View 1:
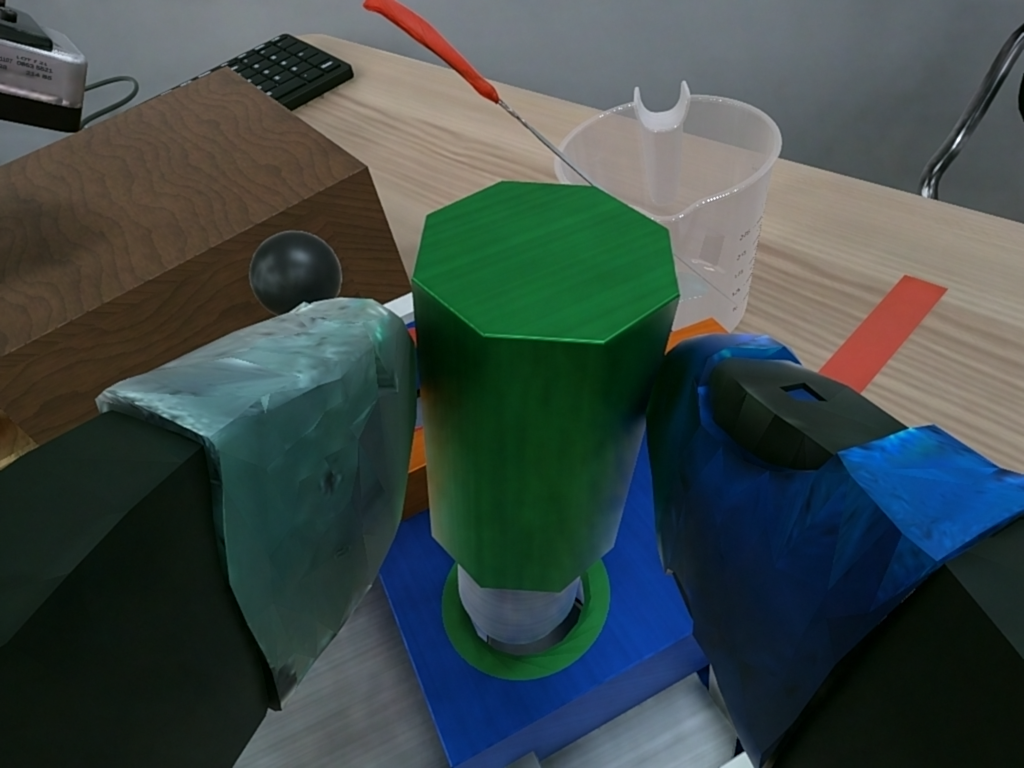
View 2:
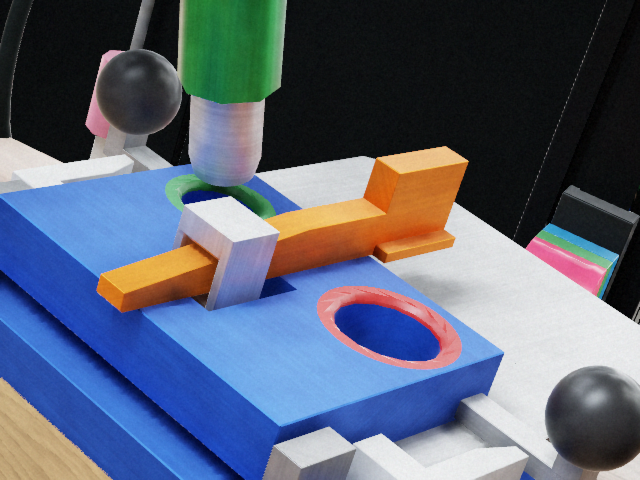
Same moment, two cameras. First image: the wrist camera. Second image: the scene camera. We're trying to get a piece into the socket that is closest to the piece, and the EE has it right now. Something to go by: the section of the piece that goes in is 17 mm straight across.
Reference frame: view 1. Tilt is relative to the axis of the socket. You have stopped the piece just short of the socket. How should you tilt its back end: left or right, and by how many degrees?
Left, 12°
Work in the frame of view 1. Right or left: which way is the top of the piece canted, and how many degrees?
Right, 12 degrees
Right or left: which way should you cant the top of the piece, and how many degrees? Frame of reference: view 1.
Left, 12 degrees
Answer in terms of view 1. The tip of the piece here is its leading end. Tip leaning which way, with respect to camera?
Away from the camera.
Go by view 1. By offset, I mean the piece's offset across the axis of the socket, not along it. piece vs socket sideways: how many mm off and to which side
1.4 mm, left
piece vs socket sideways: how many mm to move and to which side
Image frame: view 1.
1.4 mm, right
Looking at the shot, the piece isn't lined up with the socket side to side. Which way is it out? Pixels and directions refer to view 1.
Left
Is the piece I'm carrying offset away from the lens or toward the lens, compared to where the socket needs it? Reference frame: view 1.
It's offset toward the lens.
